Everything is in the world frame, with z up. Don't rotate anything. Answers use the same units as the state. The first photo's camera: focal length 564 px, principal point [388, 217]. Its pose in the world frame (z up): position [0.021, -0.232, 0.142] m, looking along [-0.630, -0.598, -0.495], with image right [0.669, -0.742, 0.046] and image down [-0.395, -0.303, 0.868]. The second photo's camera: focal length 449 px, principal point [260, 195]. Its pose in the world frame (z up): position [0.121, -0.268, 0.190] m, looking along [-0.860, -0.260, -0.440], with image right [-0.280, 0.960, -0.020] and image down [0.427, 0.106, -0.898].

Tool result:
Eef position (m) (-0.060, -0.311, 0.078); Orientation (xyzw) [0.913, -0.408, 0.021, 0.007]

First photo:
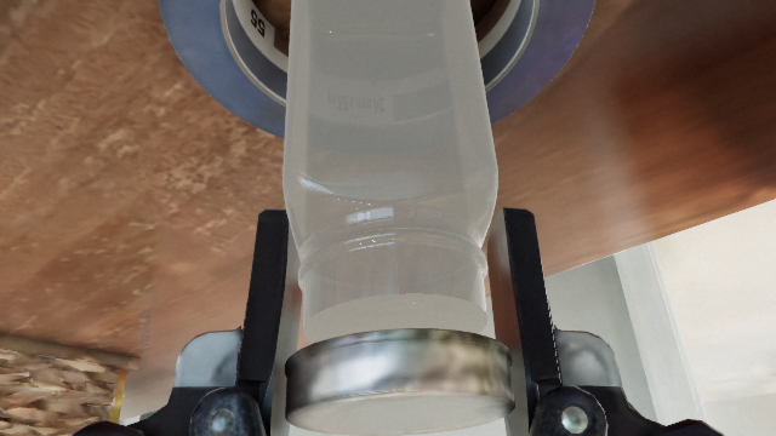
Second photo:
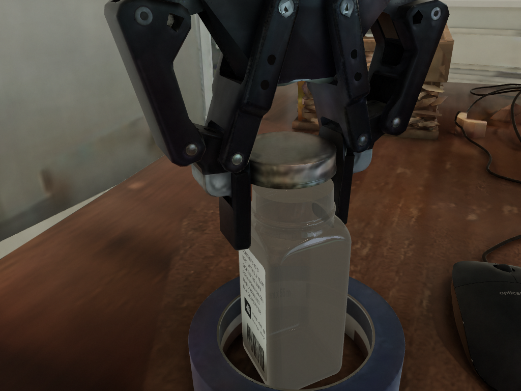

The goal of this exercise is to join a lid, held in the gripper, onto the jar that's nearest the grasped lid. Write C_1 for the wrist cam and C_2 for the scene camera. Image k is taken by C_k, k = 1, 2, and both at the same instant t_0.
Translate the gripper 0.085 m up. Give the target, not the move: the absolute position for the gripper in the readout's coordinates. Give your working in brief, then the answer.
Now at (-0.060, -0.311, 0.078)
Move by (0.000, 0.000, 0.085)
x: -0.060 + 0.000 = -0.060
y: -0.311 + 0.000 = -0.311
z: 0.078 + 0.085 = 0.163
Answer: (-0.060, -0.311, 0.163)
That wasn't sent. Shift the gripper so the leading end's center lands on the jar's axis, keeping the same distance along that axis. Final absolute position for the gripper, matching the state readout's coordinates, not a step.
(-0.056, -0.307, 0.078)
